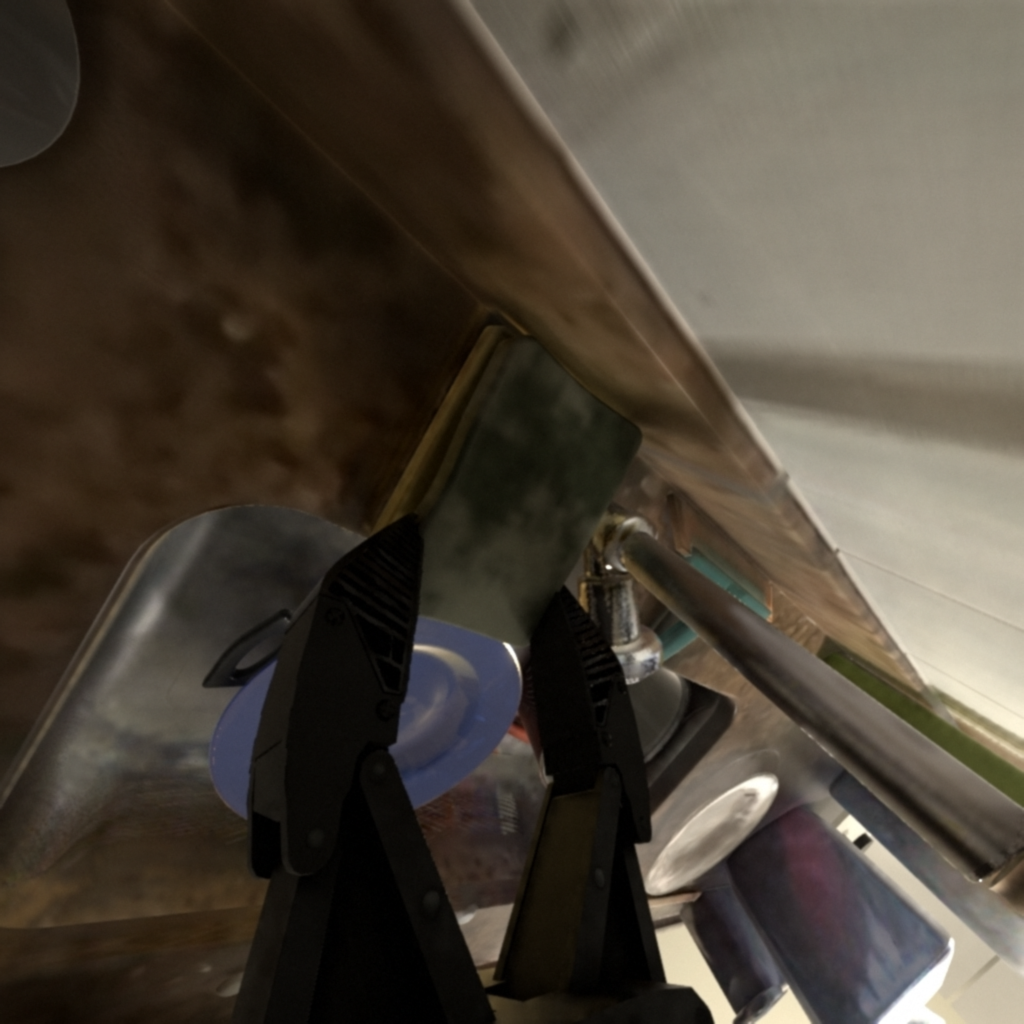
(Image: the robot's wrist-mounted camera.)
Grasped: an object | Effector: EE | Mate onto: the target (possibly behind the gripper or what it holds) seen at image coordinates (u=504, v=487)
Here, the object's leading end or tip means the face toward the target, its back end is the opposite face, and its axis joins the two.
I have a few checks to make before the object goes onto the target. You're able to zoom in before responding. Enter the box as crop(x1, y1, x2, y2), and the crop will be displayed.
crop(140, 120, 690, 670)
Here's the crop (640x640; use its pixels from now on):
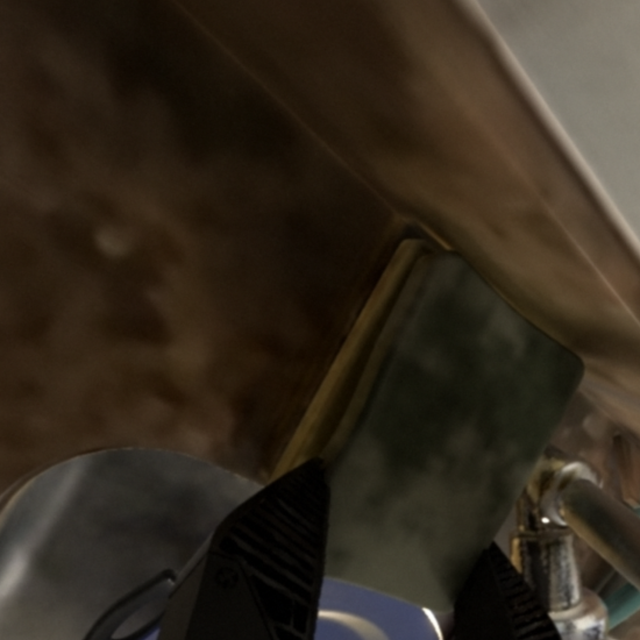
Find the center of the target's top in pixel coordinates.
(424, 427)
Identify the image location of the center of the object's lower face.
(426, 441)
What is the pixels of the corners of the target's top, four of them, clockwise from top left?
(420, 234), (564, 352), (427, 564), (264, 512)
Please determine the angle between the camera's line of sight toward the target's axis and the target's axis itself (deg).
30°
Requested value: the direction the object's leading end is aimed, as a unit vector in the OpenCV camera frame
[-0.43, -0.29, 0.86]
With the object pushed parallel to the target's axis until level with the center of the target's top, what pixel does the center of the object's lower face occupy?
(415, 430)
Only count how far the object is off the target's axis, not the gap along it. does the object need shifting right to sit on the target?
yes
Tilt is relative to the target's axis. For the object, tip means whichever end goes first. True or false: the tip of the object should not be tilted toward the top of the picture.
False
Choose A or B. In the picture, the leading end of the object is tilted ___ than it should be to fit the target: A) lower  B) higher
A
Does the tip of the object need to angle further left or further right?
Further right
